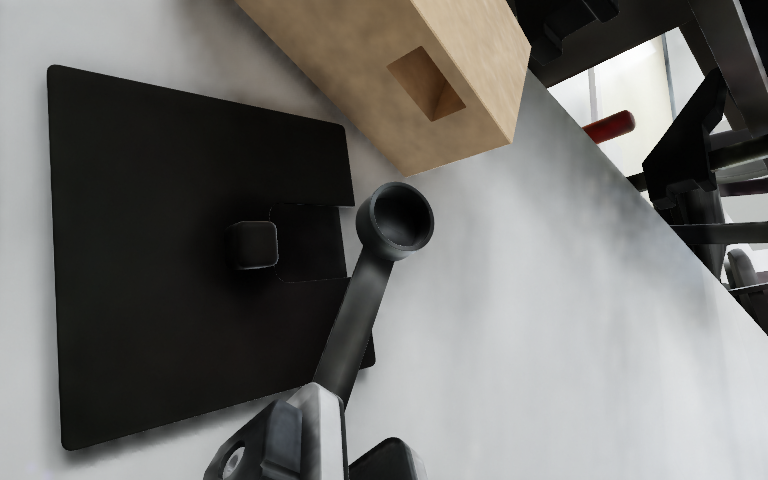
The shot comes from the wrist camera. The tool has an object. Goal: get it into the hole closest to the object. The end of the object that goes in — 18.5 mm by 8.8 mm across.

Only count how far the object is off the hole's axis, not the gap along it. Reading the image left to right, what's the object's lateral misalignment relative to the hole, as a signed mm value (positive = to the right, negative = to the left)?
+4.0 mm
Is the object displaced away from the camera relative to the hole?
Yes
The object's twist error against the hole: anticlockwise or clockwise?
The twist error is anticlockwise.
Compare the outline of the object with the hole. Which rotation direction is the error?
Counterclockwise
